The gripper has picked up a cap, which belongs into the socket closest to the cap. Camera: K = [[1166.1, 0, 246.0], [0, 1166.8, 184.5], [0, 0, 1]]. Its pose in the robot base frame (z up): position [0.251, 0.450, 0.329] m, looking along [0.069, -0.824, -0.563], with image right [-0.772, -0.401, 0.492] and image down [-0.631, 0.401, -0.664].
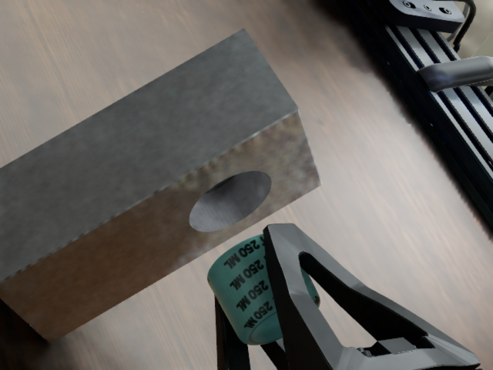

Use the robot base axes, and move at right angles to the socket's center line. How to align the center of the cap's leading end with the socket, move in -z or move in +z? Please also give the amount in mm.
+z, 4.7 mm
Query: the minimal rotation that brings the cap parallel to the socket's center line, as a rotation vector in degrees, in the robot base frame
[2, 3, 1]
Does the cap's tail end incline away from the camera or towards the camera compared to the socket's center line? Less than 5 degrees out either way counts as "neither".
neither
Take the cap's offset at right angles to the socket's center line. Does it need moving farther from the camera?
No.
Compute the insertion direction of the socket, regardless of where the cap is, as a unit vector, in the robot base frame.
[0.86, -0.50, 0.00]
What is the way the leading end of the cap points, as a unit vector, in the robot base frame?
[0.86, -0.51, 0.05]
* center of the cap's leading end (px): [247, 257]
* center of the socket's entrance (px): [230, 202]
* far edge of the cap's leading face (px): [257, 272]
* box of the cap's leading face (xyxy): [205, 229, 288, 284]
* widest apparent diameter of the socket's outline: 93 px
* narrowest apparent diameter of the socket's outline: 43 px
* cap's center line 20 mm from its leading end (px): [272, 303]
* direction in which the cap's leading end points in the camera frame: [-0.43, -0.78, 0.45]
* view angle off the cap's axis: 66 degrees
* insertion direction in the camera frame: [-0.47, -0.75, 0.47]
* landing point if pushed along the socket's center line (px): [219, 210]
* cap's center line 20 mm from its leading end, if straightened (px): [274, 301]
